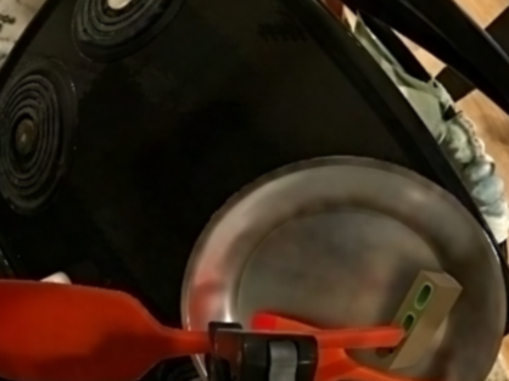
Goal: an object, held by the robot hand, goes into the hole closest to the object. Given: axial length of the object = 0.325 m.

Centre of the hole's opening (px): [406, 324]
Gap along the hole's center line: 9.3 mm
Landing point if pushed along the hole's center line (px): [407, 335]
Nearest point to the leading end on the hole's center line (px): [400, 325]
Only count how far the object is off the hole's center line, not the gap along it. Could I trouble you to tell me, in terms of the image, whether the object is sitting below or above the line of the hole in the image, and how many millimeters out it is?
Below, 9.2 mm
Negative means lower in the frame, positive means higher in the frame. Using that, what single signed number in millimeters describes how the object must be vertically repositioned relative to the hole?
+9.2 mm
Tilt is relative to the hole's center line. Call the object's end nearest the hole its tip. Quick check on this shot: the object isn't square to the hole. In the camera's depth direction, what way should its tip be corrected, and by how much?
Away from the camera, 4°
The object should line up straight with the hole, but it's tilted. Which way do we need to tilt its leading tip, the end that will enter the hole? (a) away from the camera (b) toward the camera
a
